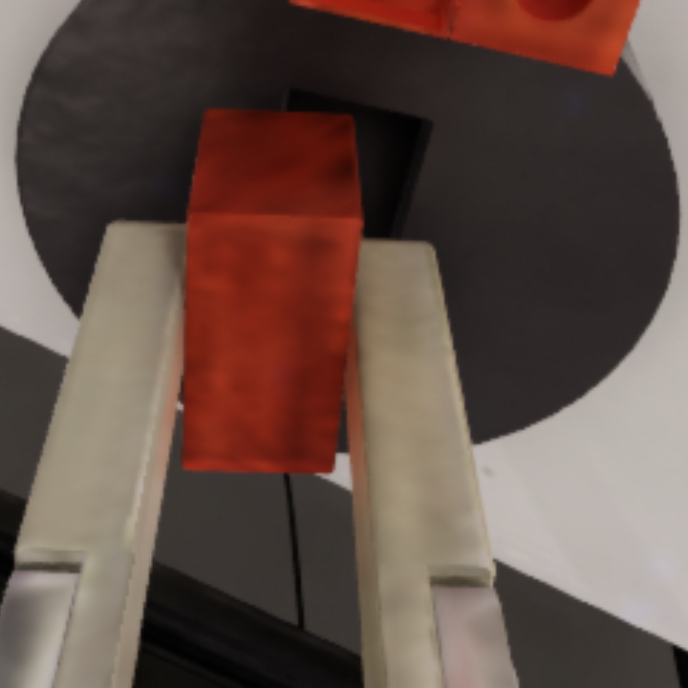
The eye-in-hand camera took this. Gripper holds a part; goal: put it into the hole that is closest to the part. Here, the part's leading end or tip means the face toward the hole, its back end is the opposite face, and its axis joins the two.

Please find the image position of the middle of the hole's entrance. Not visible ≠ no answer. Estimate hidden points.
(330, 224)
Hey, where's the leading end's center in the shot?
(271, 234)
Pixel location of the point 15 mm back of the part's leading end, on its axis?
(268, 291)
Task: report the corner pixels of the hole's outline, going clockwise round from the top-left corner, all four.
(285, 85), (434, 121), (369, 347), (239, 314)
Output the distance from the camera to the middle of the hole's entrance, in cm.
19.4 cm
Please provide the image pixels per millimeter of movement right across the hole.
4.9
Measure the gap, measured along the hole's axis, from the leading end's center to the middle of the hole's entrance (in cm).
0.6 cm
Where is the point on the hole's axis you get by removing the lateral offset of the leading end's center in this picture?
(326, 243)
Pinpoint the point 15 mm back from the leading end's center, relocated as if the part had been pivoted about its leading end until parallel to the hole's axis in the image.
(256, 290)
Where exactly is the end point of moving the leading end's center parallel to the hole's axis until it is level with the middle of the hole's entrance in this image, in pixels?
(275, 215)
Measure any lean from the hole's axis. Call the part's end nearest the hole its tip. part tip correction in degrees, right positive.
9
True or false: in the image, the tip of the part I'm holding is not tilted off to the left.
False
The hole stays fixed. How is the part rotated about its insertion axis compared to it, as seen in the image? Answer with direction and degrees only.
counterclockwise 6 degrees
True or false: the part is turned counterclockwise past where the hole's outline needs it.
True
